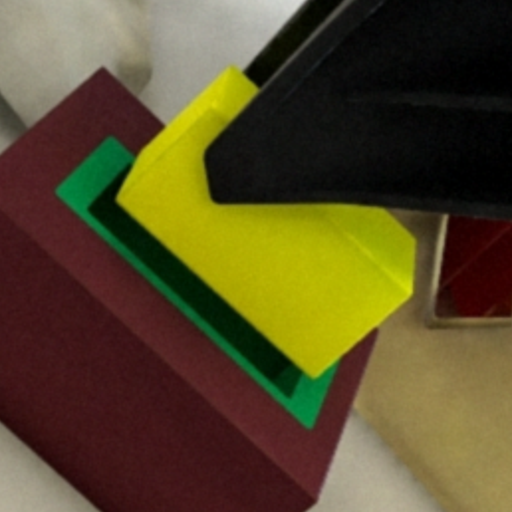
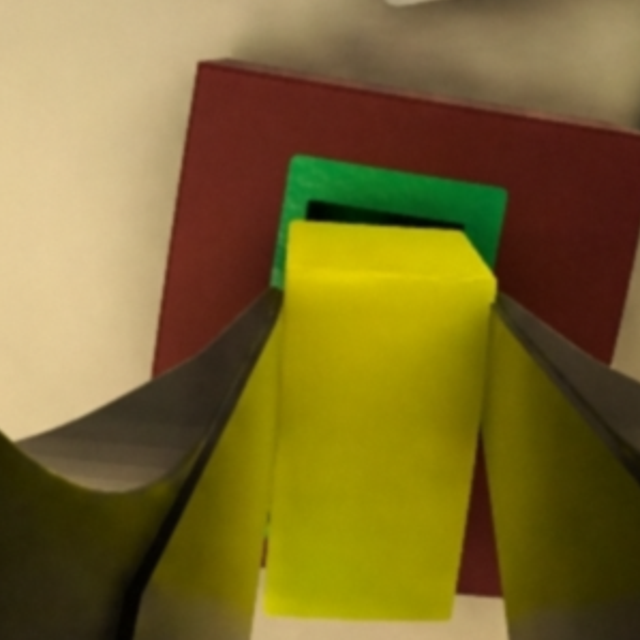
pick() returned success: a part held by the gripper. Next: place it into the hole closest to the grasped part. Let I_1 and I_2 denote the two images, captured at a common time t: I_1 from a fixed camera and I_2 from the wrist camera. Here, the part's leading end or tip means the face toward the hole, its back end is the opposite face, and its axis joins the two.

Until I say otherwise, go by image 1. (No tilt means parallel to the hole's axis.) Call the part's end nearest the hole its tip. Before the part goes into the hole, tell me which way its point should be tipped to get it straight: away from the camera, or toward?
Away
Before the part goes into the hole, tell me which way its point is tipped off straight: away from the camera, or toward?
Toward
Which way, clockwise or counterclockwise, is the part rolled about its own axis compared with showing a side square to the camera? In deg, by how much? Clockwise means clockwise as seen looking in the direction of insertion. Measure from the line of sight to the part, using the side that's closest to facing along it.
counterclockwise, 12.1°
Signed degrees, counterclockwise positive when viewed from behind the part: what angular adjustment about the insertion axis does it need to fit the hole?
-5.2
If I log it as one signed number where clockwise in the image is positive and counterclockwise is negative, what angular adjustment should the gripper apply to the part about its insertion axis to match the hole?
5.2°
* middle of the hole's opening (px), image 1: (207, 278)
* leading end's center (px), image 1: (224, 265)
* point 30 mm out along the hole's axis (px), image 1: (297, 192)
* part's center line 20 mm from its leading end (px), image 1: (287, 208)
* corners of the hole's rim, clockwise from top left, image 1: (129, 161), (317, 339), (290, 400), (85, 209)
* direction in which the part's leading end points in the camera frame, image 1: [-0.72, 0.64, 0.27]
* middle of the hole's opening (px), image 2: (364, 372)
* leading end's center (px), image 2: (362, 385)
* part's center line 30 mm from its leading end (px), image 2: (374, 461)
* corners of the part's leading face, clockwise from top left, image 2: (289, 218), (463, 229), (428, 529), (269, 522)
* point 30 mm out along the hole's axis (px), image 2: (365, 438)
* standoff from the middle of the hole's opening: 5.3 mm
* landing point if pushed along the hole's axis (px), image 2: (362, 375)
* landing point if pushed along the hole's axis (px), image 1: (208, 279)
